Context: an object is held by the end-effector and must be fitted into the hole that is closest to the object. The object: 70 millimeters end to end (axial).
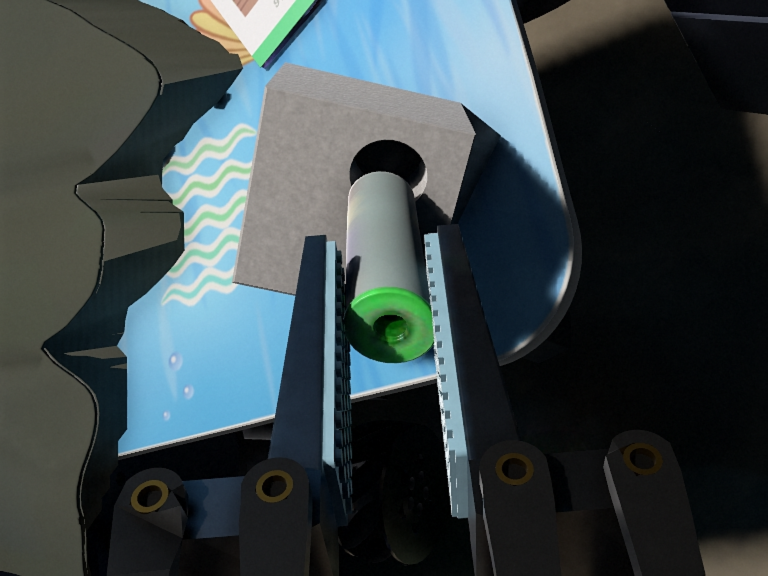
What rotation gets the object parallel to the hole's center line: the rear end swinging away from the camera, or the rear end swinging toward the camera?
toward
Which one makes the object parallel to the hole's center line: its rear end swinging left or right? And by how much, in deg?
left, 1°
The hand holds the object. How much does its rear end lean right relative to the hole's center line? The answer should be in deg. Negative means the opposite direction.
1
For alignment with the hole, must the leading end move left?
no
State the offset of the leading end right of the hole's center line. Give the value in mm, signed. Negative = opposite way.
-2.1
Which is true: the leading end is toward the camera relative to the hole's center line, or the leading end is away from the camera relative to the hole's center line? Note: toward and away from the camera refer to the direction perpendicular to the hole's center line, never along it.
away
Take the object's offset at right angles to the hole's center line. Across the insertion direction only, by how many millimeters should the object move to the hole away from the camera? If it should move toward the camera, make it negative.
-5.5 mm
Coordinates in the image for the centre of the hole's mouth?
[388, 175]
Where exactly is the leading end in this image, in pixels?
[381, 197]
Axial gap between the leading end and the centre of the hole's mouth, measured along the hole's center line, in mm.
Unclear when looking along the axis: probably 0 to 17 mm. A look from the side would help.
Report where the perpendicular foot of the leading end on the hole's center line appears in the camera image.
[388, 179]
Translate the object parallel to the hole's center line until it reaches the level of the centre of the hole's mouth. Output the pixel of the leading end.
[381, 194]
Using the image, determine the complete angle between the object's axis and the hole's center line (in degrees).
8°
